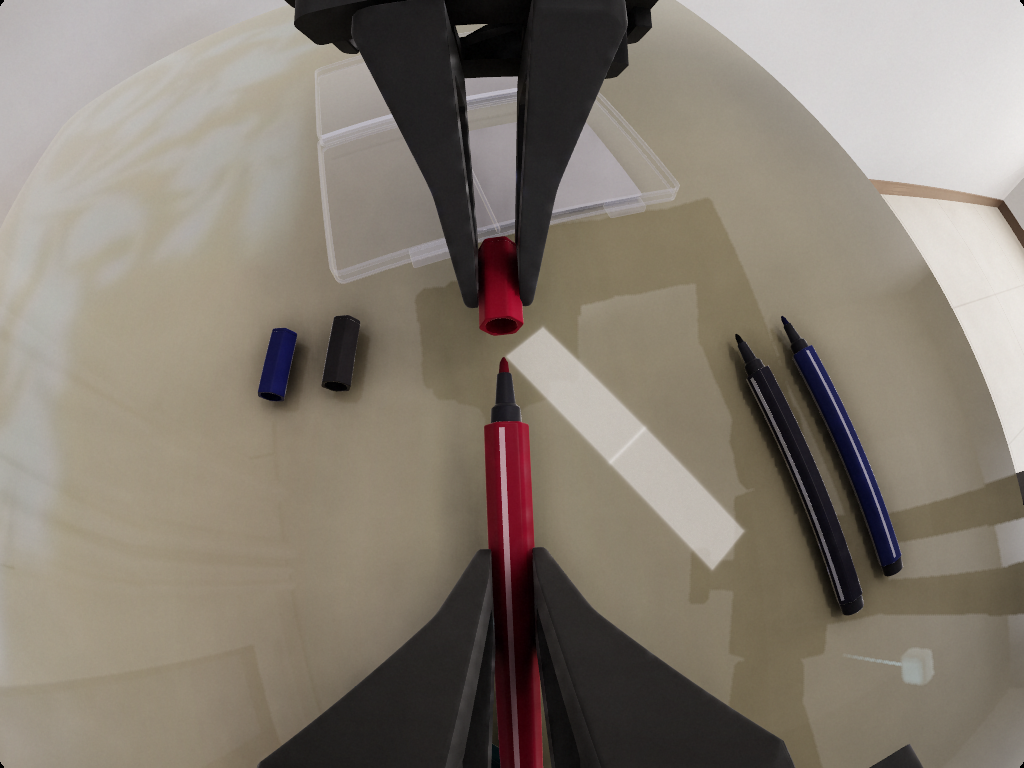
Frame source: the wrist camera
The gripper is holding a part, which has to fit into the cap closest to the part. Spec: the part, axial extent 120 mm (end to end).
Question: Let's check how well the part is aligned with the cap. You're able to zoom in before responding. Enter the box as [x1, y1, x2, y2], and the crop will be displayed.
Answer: [410, 280, 630, 500]
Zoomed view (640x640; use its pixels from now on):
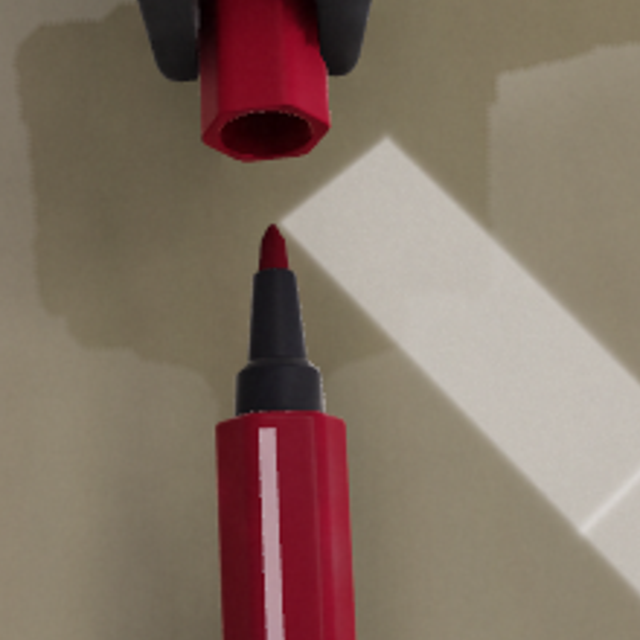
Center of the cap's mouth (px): [265, 135]
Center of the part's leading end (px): [272, 224]
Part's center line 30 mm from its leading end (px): [286, 568]
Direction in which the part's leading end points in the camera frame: [-0.04, -0.96, 0.26]
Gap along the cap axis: 8 mm
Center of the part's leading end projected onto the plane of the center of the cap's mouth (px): [268, 148]

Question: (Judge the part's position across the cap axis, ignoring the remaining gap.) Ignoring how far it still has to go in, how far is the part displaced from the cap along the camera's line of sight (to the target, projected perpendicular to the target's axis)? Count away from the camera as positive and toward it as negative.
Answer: +3 mm

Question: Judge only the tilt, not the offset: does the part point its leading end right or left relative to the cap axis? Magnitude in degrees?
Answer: 0°

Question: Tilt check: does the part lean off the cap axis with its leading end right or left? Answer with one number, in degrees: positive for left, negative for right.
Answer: 0

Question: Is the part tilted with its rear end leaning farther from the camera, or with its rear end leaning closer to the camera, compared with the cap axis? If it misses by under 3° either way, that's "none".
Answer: Farther

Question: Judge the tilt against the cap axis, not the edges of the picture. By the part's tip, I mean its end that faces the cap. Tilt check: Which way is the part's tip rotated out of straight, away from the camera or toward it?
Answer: The tip is rotated 6° toward the camera.
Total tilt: 6°
